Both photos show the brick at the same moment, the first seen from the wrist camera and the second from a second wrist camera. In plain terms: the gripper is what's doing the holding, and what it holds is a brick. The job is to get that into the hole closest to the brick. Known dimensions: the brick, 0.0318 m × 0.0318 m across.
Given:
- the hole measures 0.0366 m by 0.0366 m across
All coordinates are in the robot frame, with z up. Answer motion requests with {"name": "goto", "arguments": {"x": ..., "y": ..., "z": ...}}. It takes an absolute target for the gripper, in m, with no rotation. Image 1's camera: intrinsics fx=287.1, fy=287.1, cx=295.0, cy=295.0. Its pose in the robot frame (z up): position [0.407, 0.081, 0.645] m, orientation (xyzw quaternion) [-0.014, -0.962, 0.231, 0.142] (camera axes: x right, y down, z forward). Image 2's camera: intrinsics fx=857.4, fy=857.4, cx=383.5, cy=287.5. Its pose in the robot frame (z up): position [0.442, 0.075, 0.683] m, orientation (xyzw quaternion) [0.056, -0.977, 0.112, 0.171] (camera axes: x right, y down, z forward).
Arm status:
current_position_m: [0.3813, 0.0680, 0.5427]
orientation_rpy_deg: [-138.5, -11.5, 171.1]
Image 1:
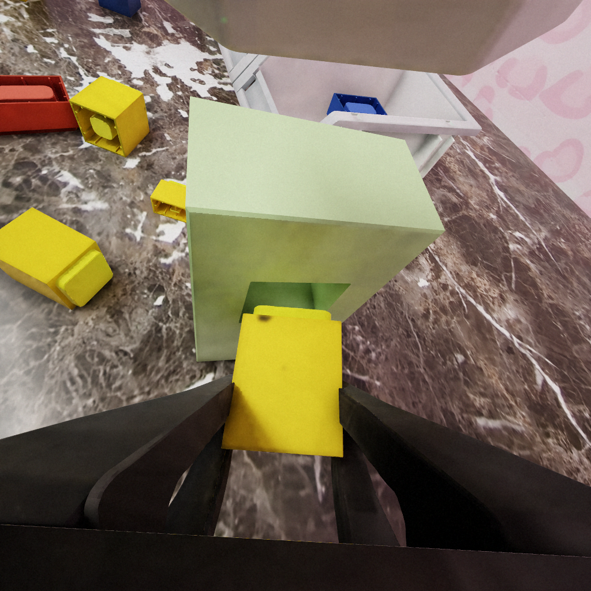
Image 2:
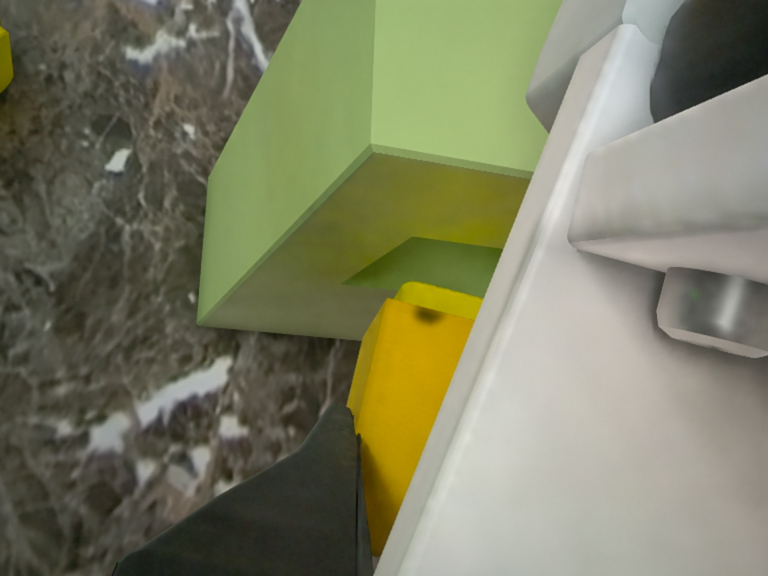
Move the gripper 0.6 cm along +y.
{"name": "goto", "arguments": {"x": 0.3813, "y": 0.0740, "z": 0.5427}}
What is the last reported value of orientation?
[-138.5, -11.5, 171.1]
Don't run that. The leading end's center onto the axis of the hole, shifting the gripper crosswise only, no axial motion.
{"name": "goto", "arguments": {"x": 0.3802, "y": 0.0680, "z": 0.5405}}
